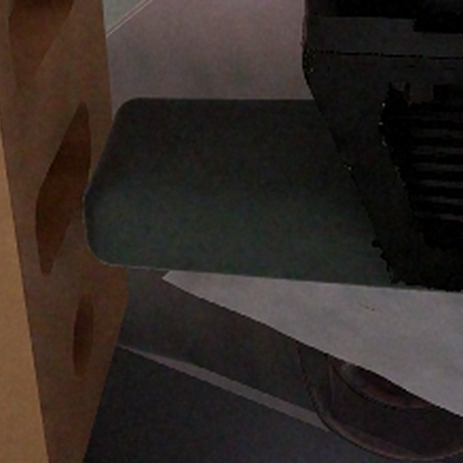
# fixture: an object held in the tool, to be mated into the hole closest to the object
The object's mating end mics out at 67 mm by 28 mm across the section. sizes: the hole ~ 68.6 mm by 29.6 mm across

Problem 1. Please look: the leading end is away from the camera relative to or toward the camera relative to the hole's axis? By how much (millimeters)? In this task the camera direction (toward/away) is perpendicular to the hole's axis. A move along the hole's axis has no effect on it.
Unclear from this view: probably between 3.0 mm away and 14.0 mm away. A closer look or another angle would help.
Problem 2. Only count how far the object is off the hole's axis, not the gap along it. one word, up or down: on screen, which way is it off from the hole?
up
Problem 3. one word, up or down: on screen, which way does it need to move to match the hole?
down
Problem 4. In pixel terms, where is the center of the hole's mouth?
[66, 182]
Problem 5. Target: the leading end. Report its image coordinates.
[100, 175]
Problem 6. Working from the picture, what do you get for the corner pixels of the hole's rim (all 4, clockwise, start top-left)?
[85, 89], [93, 164], [43, 289], [32, 205]
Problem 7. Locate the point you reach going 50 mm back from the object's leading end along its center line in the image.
[268, 182]
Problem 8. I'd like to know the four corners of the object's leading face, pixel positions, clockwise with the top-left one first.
[115, 103], [120, 154], [84, 256], [76, 199]
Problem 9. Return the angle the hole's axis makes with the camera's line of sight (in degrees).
76°
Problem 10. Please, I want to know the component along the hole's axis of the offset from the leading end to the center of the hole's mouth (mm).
9.9 mm
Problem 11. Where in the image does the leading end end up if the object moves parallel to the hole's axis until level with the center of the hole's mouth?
[70, 172]
